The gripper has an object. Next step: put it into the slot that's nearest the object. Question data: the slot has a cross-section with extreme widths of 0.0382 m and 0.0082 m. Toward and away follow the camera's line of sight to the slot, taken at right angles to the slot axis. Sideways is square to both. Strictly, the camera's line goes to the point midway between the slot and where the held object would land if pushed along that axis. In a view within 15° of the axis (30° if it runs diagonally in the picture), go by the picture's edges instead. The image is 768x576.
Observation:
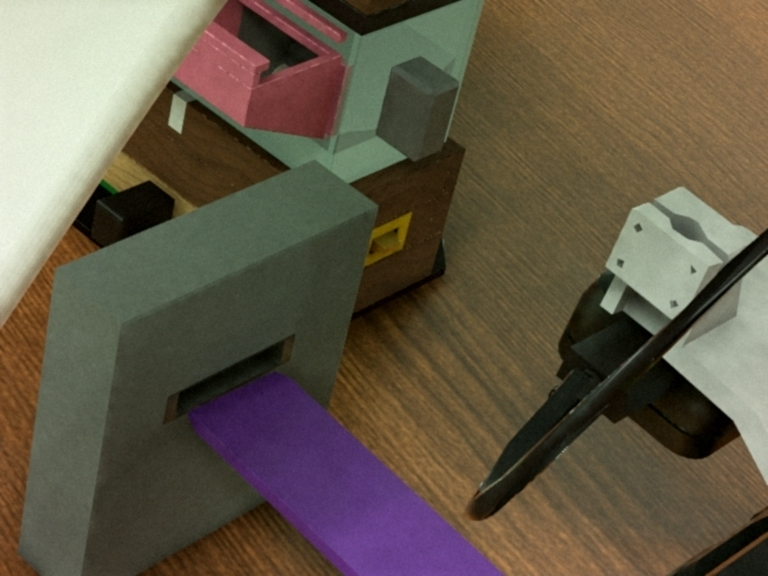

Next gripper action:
Tilt the object's tail end 3.4 degrees up in the image and 3.6 degrees toward the camera, pivoting on its leading end. Twist it 2.9 degrees counterclockwise, as seen from its tail end. Shift the object 2.8 mm up in the image and 2.3 mm toward the camera. Then push it straight in.
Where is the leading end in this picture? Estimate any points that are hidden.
(231, 392)
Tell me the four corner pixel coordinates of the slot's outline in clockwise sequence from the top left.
(179, 393), (285, 340), (279, 363), (174, 417)
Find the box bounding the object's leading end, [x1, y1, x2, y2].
[185, 369, 276, 417]
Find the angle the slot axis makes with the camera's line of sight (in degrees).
61.1 degrees
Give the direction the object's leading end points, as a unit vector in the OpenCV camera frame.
[-0.69, -0.60, 0.40]
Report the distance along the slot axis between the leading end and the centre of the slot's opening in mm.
1.7 mm
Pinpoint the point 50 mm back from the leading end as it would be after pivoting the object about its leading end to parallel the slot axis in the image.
(366, 503)
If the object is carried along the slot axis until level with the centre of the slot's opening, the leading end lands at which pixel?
(227, 389)
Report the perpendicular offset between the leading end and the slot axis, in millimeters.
3.6 mm
